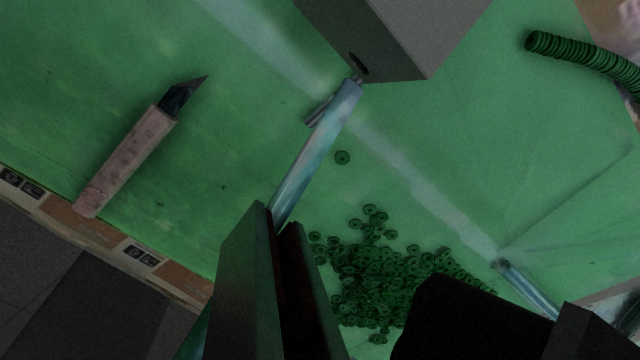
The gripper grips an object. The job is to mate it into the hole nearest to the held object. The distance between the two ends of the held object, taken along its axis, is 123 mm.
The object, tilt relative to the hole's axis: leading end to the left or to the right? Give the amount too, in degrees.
Left, 8°
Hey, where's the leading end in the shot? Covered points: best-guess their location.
(355, 83)
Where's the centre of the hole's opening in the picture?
(357, 63)
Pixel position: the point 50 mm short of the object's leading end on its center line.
(283, 201)
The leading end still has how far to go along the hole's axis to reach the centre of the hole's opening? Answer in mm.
6.2 mm
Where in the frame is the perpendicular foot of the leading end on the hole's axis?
(346, 76)
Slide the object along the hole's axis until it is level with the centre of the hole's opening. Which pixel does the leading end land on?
(365, 70)
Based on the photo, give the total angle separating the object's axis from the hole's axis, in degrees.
8°
